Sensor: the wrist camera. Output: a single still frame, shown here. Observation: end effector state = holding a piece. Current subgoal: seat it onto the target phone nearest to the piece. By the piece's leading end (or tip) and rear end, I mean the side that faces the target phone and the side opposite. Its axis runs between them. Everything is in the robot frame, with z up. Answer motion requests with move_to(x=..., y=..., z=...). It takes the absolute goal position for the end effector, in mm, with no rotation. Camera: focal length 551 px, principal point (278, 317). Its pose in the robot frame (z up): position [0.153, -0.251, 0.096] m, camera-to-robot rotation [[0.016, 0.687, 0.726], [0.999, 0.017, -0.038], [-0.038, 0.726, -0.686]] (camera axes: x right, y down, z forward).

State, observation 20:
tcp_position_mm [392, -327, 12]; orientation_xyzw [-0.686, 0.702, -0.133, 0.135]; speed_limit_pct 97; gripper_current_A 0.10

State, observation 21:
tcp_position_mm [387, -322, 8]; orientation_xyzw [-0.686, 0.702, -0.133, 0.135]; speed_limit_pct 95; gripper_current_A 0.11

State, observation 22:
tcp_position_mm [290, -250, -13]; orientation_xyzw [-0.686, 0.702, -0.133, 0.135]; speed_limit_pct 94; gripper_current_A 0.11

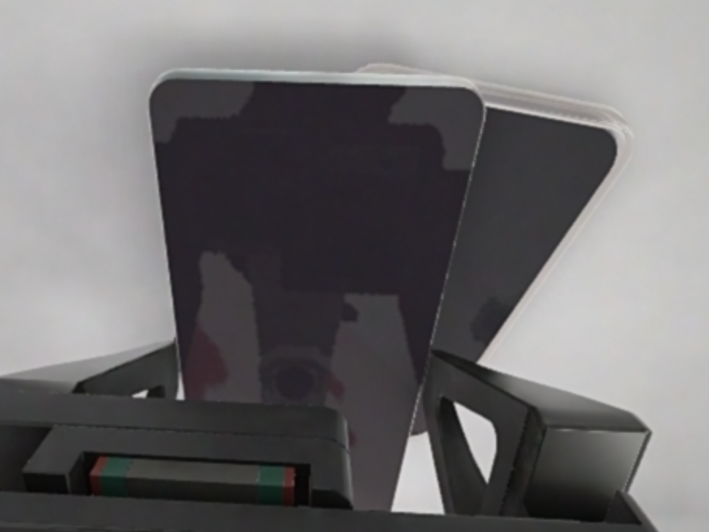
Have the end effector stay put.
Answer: move_to(x=290, y=-250, z=-13)

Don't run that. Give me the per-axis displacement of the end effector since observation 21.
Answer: [-97, 72, -21]

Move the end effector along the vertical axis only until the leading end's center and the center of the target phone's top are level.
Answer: move_to(x=290, y=-250, z=-31)
